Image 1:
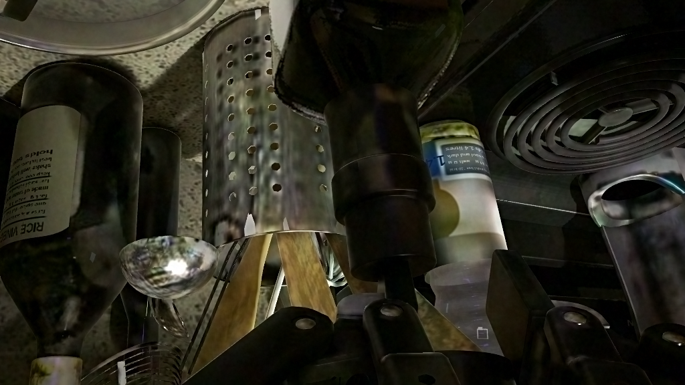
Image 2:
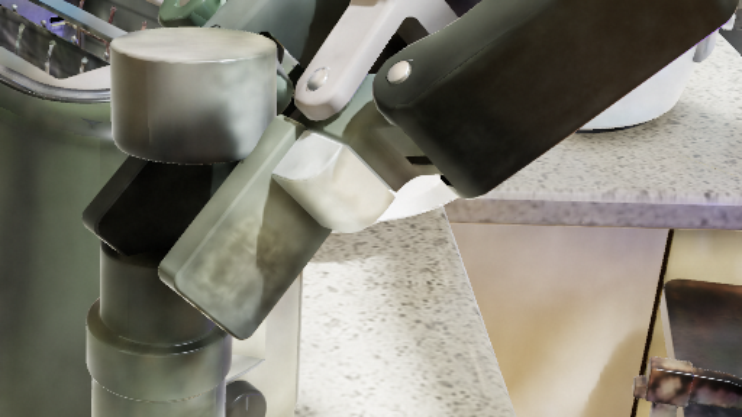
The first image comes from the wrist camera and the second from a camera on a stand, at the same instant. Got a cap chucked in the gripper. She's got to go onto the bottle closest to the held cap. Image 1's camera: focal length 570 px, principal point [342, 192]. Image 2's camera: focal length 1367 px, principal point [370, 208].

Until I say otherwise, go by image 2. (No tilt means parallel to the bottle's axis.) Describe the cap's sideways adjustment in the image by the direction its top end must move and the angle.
Right, 2°
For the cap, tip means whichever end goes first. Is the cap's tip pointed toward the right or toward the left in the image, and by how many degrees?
Toward the right, 2°
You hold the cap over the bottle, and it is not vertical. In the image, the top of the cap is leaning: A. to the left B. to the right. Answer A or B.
A
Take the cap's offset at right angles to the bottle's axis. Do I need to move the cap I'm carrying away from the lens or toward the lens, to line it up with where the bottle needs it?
I need to move it away from the lens.
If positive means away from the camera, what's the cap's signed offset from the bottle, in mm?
-11.2 mm
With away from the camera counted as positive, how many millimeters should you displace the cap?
11.2 mm
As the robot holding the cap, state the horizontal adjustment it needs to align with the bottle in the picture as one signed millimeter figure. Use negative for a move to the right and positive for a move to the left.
+5.7 mm
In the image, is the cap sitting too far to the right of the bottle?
Yes
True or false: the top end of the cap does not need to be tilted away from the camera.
True
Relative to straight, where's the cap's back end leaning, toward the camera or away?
It's leaning away from the camera.
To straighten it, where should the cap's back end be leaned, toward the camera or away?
It should be leaned toward the camera.
